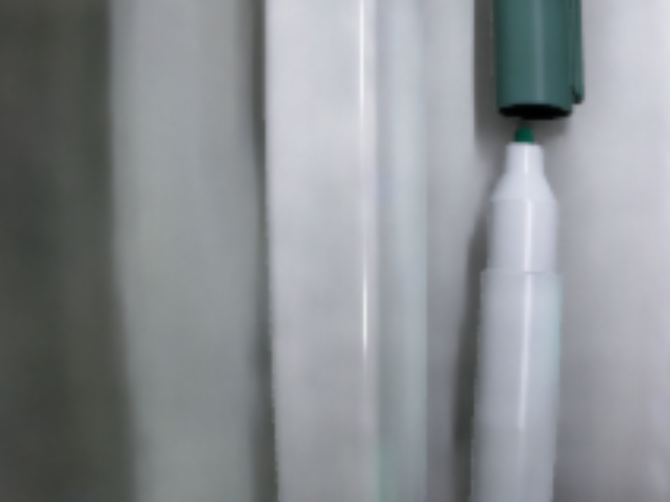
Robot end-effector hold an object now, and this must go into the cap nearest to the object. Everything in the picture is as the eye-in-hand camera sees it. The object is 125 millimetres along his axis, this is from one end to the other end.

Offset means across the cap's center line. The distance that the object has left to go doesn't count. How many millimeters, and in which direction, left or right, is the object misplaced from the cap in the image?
1.9 mm, left
